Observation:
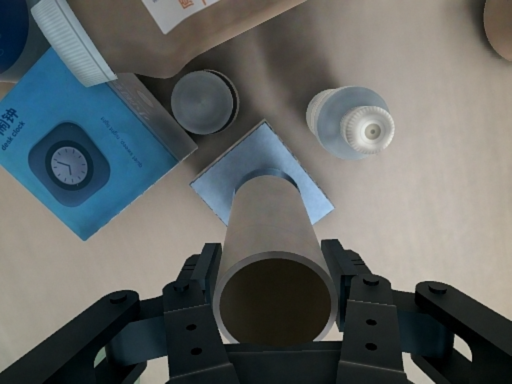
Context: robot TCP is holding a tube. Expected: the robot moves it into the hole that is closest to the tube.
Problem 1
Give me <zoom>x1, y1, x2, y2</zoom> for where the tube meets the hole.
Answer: <zoom>140, 100, 360, 320</zoom>
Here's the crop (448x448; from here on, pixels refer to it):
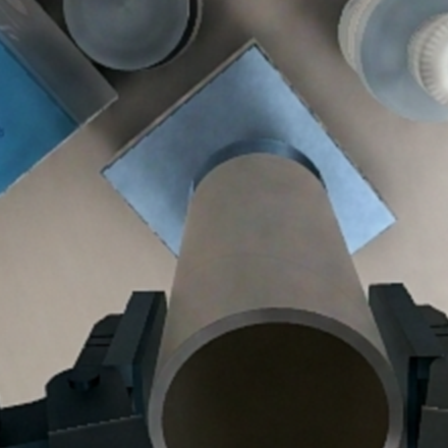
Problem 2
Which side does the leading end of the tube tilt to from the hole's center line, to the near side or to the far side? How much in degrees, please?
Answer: Near side, 3 deg
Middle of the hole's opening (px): (258, 207)
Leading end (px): (259, 223)
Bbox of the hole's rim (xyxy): [188, 138, 328, 272]
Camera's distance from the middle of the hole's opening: 23.3 cm
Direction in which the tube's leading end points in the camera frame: [0.00, -0.31, 0.95]
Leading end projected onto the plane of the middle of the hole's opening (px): (259, 209)
